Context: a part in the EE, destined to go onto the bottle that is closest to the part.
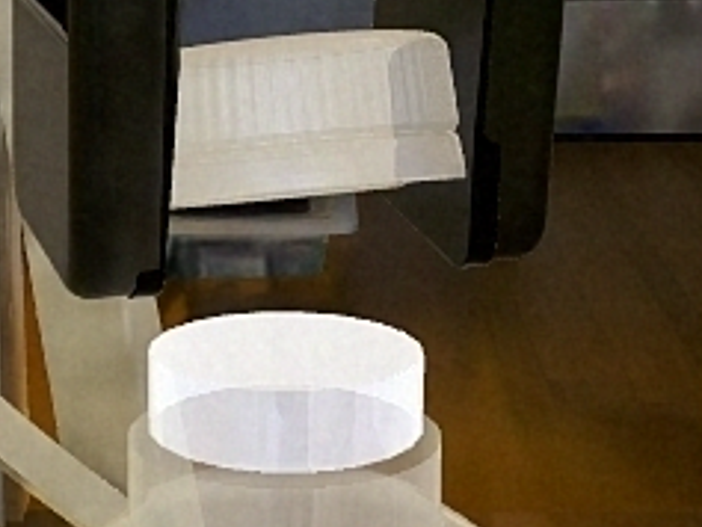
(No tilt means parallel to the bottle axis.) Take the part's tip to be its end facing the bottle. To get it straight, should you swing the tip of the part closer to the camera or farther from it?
farther
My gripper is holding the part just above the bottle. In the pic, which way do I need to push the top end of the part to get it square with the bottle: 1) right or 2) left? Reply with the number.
1
